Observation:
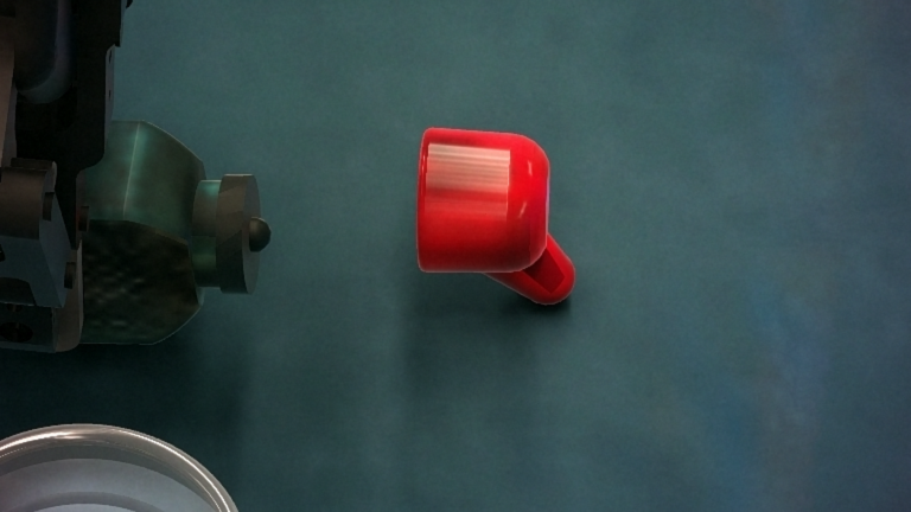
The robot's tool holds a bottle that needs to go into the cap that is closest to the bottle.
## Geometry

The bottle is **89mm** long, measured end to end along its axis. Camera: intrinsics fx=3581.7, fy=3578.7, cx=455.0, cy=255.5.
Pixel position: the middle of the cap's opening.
[421, 199]

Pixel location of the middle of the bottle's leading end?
[271, 235]

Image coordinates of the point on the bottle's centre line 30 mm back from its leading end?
[118, 233]

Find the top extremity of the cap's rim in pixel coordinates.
[424, 136]

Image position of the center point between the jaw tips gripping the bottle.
[38, 241]

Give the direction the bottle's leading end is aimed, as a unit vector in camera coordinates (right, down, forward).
[0.99, 0.02, -0.10]

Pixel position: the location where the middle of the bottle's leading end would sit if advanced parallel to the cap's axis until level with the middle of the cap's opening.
[414, 241]

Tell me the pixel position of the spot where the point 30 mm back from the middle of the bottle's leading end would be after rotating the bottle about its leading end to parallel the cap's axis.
[117, 229]

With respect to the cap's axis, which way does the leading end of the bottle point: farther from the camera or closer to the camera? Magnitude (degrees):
closer, 3°

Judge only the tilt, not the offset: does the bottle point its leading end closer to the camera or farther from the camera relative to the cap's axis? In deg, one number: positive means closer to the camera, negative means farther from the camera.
3

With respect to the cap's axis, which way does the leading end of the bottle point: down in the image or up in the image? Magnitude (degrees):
up, 1°

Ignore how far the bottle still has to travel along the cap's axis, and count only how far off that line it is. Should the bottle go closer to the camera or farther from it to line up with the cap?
Farther

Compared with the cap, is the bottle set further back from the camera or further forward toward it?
Further forward
